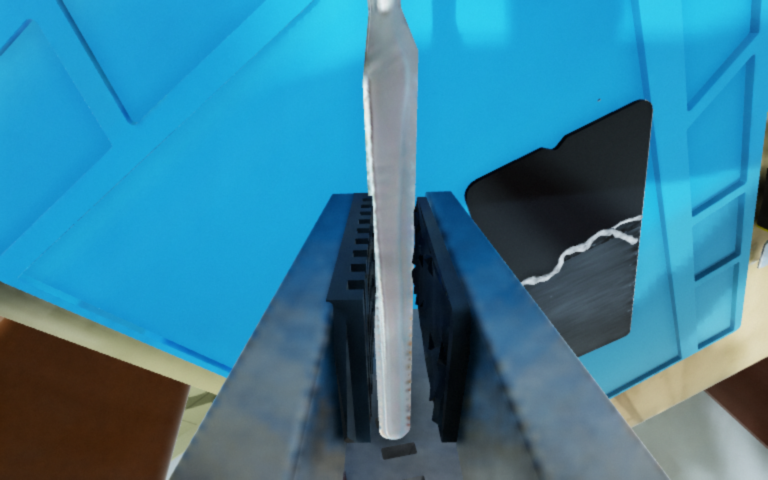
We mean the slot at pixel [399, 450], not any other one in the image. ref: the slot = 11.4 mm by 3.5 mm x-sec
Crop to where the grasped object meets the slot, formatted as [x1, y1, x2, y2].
[350, 370, 460, 480]
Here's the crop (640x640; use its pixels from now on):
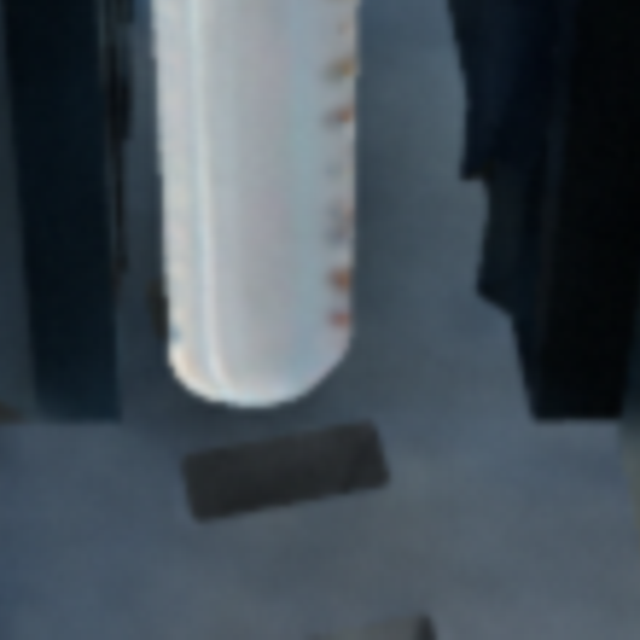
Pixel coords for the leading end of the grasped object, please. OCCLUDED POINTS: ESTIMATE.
[253, 391]
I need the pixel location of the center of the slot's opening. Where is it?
[286, 470]
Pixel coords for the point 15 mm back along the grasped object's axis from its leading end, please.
[251, 210]
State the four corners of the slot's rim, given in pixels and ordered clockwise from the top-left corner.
[179, 455], [373, 418], [392, 484], [193, 524]
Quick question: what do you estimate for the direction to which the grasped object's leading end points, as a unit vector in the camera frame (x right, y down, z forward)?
[0.02, 0.90, 0.44]
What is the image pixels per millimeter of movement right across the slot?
18.7
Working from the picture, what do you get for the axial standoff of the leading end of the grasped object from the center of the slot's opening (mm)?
1.7
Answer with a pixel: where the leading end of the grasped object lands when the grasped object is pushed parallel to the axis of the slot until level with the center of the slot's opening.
[249, 406]
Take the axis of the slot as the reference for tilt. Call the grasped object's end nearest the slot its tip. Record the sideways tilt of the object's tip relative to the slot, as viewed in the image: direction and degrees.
Right, 10°
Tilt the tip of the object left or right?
Left
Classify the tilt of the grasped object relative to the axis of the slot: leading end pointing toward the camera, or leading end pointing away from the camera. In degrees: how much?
4° toward
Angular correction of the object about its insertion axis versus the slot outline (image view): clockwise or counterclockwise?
counterclockwise
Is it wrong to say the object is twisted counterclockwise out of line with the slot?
Yes
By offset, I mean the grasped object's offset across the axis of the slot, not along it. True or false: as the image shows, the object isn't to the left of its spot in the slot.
False
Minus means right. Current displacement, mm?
2.9 mm
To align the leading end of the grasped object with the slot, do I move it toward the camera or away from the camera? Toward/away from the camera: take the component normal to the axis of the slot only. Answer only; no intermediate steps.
Toward
